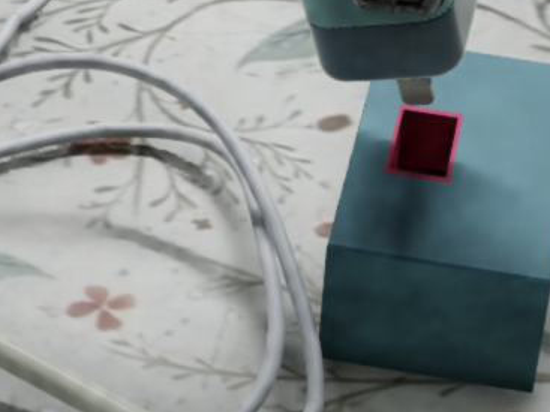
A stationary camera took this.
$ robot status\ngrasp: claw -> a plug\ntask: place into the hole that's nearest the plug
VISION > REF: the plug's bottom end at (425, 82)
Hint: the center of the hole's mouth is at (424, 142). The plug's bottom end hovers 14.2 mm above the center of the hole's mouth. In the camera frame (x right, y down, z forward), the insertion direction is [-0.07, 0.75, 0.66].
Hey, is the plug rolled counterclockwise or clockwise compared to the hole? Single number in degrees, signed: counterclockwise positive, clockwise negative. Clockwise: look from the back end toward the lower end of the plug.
-1

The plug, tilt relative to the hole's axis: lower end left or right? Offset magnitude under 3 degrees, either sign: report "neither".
Right

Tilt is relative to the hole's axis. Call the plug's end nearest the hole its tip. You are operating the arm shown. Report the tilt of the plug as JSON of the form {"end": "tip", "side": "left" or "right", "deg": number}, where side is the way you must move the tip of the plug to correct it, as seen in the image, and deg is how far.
{"end": "tip", "side": "left", "deg": 16}

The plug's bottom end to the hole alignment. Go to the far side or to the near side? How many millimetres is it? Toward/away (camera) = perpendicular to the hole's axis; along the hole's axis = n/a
0.3 mm to the near side

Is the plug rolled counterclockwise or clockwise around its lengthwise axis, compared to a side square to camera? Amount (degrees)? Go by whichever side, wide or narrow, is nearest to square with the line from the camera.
18 degrees clockwise

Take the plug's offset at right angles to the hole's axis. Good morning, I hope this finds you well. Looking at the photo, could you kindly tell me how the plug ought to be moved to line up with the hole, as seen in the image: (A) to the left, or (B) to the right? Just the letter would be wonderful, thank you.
B

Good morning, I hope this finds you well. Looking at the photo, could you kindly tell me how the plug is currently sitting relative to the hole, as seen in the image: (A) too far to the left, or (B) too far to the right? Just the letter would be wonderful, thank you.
A

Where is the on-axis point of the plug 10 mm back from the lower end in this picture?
(415, 40)

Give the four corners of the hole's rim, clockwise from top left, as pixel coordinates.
(403, 109), (458, 117), (445, 177), (389, 168)

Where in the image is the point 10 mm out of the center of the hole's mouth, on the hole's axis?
(429, 102)

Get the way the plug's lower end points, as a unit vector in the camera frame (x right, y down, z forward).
[0.22, 0.73, 0.65]

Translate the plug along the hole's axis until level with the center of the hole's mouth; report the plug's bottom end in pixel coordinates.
(418, 141)
